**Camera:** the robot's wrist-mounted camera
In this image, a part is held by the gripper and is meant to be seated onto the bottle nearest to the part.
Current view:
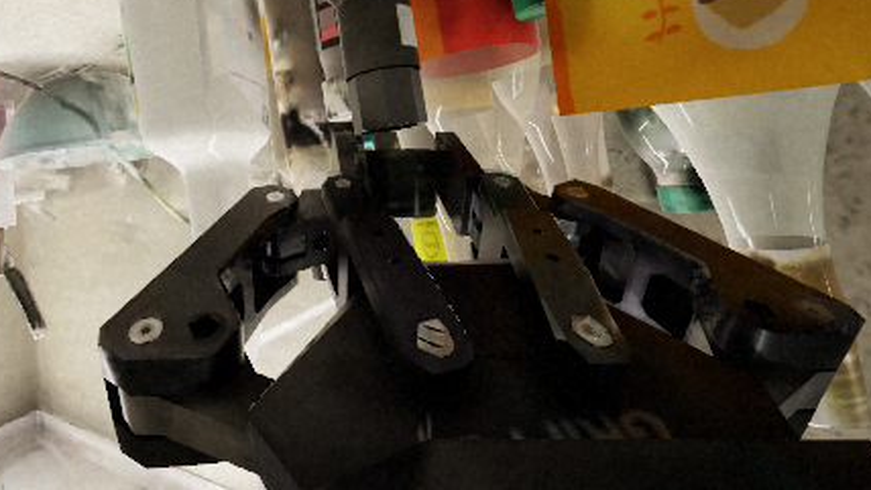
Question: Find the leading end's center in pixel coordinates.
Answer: (390, 151)
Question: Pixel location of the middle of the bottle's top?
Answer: (391, 128)
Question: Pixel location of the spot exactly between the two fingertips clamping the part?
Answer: (392, 156)
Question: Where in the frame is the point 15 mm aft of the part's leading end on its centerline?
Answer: (392, 191)
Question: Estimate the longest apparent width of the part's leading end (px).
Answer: 88 px
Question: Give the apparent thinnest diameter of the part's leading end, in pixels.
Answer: 5 px
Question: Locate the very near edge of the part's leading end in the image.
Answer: (390, 148)
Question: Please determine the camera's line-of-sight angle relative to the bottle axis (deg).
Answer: 85 degrees
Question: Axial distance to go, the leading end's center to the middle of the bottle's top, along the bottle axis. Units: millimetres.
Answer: 8.7 mm
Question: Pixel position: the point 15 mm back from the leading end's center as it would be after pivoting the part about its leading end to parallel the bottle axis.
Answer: (397, 190)
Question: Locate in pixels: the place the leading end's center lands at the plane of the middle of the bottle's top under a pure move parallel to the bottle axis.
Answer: (387, 128)
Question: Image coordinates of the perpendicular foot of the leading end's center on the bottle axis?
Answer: (394, 150)
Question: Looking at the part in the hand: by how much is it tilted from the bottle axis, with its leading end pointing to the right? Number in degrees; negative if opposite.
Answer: 7
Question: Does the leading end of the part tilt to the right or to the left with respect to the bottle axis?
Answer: right
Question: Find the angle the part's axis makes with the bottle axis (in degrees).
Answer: 7 degrees
